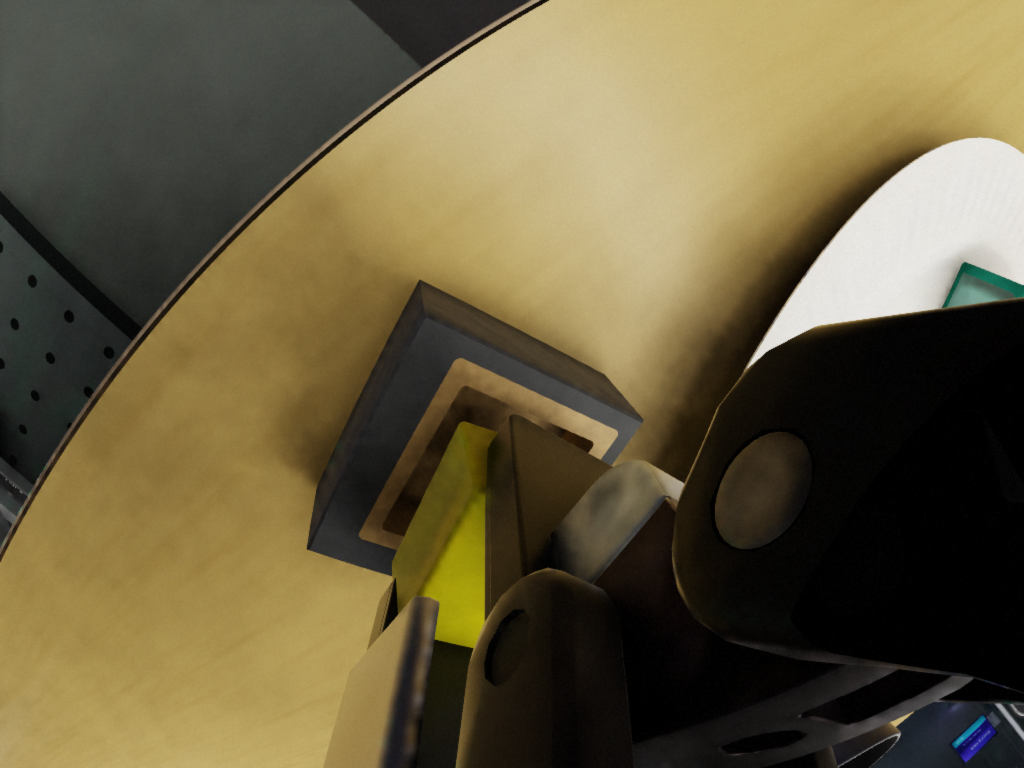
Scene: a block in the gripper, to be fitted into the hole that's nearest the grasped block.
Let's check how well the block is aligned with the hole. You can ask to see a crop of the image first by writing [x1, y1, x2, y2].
[360, 290, 710, 640]
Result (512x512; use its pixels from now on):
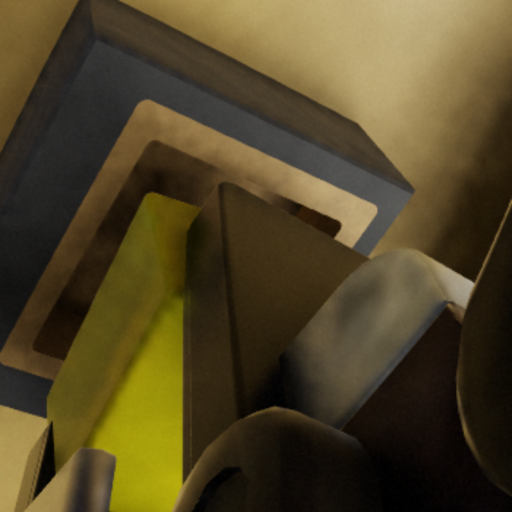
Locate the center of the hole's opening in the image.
(184, 289)
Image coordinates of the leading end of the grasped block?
(194, 330)
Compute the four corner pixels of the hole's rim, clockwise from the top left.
(151, 137), (344, 223), (211, 404), (29, 349)
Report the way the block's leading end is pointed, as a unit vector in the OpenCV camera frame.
[-0.20, -0.43, 0.88]
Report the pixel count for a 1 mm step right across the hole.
8.3
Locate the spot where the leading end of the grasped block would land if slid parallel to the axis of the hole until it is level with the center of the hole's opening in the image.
(186, 302)
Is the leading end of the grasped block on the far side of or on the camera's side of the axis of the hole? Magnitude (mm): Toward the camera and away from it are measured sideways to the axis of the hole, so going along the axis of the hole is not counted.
far side, 2.0 mm
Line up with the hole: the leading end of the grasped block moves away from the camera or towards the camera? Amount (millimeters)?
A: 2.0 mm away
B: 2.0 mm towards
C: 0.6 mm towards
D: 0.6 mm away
B
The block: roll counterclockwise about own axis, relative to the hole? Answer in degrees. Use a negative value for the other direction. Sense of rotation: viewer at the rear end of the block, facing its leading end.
+5
